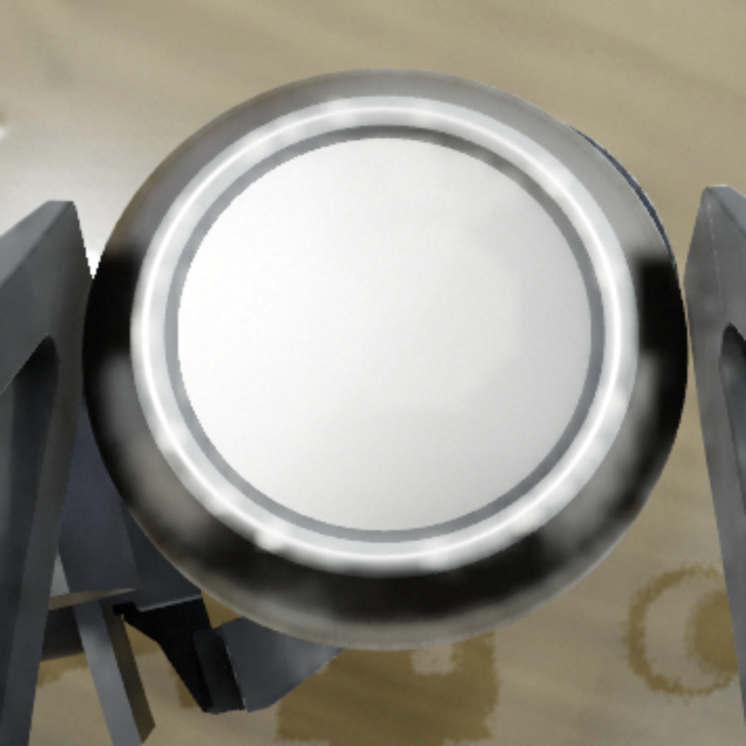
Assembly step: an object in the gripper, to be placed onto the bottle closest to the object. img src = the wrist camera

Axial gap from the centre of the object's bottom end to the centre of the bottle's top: 26.1 mm

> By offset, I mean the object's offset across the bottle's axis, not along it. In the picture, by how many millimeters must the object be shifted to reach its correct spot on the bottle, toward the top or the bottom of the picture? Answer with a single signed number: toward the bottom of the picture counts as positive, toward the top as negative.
-14.9 mm

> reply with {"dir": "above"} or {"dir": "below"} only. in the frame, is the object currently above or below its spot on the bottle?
{"dir": "below"}
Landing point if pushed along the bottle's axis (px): [385, 399]
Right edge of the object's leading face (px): [679, 343]

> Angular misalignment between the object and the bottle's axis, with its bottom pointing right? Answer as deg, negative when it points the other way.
1

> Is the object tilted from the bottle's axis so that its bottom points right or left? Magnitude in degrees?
Right, 1°
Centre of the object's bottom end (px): [385, 353]
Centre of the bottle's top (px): [465, 290]
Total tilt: 1°
